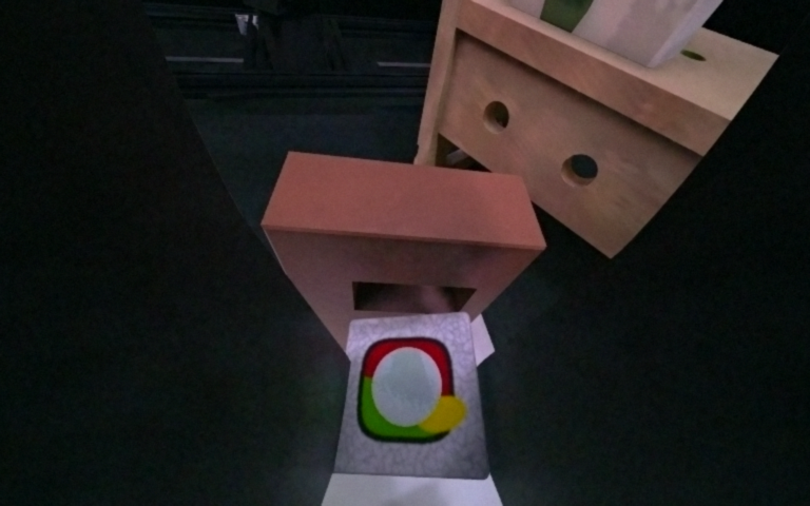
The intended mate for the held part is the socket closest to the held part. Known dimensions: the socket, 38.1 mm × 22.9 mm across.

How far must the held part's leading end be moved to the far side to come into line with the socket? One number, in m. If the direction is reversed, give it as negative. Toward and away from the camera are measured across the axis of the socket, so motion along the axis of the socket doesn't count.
-0.0035
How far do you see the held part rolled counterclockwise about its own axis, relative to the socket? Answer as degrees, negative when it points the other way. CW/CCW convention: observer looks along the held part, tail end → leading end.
19.3
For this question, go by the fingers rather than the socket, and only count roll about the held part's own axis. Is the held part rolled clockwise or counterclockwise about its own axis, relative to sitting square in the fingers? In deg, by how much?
counterclockwise, 13.3°
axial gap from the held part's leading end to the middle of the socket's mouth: 0.0079 m
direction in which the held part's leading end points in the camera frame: [0.01, -0.83, 0.56]
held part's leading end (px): (413, 326)
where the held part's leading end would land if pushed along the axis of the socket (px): (412, 304)
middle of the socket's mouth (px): (410, 300)
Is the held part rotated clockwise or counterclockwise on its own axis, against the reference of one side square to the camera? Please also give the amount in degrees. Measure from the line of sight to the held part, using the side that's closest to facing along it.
counterclockwise, 10.4°
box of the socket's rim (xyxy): [351, 281, 477, 315]
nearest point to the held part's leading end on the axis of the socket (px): (411, 323)
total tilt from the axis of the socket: 1.0°
